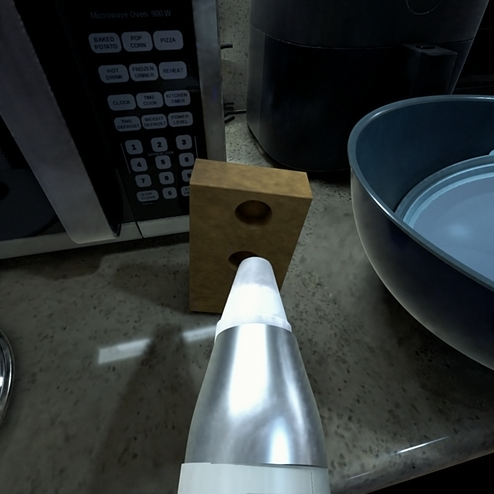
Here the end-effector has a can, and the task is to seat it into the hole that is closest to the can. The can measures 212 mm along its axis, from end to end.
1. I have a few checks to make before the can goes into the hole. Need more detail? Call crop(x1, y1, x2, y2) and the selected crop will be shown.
crop(130, 130, 390, 390)
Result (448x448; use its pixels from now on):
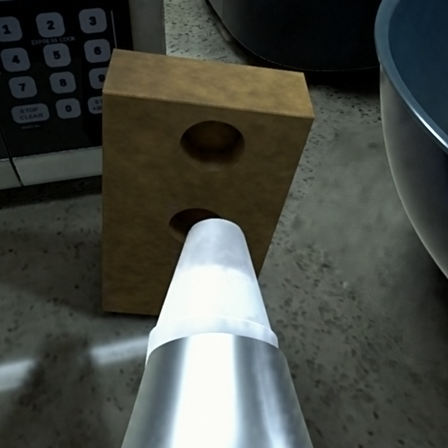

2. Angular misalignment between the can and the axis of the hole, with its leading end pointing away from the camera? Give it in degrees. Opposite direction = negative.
-7

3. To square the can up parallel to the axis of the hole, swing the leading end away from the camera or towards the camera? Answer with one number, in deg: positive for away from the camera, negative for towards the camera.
7

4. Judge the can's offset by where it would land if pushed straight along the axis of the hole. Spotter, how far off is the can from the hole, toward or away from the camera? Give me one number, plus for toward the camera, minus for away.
-11 mm

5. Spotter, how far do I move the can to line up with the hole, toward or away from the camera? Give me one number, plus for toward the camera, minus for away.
+11 mm

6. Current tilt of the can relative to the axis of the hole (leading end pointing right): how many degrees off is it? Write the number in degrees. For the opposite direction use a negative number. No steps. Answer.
2

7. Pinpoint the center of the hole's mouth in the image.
(212, 146)

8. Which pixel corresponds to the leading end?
(216, 230)

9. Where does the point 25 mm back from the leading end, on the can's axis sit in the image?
(215, 298)

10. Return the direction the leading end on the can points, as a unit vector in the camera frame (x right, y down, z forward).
[0.03, -0.78, 0.63]

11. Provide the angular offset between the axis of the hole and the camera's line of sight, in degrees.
38°

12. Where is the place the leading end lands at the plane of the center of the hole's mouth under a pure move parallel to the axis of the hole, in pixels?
(215, 170)
